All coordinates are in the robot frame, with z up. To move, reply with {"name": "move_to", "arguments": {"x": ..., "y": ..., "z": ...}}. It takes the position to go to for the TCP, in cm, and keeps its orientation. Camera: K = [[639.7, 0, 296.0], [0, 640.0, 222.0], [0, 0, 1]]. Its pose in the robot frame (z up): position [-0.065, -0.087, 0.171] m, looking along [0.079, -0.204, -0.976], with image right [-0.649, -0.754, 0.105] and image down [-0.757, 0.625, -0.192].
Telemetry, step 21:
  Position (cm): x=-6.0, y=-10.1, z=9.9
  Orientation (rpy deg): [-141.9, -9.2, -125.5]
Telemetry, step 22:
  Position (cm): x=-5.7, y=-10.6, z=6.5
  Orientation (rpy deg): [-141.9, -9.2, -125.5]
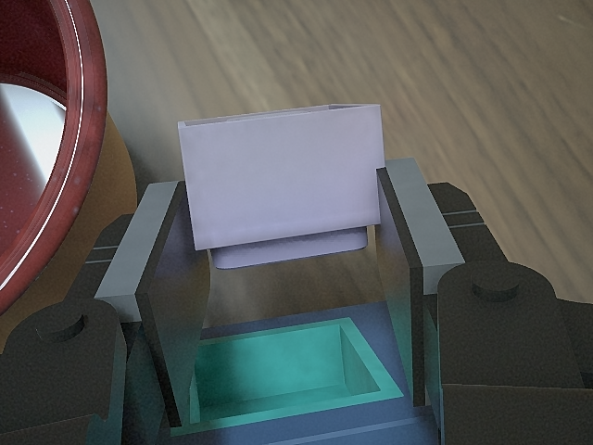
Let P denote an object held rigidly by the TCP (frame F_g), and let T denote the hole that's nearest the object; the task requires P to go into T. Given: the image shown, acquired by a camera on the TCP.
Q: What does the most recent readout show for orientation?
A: [-141.9, -9.2, -125.5]

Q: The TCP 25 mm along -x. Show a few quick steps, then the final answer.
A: Now at x=-5.7, y=-10.6, z=6.5
Move by x=-2.5, y=0.0, z=0.0
x: -5.7 - 2.5 = -8.2
y: -10.6 + 0.0 = -10.6
z: 6.5 + 0.0 = 6.5
So: {"name": "move_to", "arguments": {"x": -8.2, "y": -10.6, "z": 6.5}}

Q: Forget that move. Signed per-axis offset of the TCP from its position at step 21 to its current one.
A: x=0.3, y=-0.5, z=-3.4
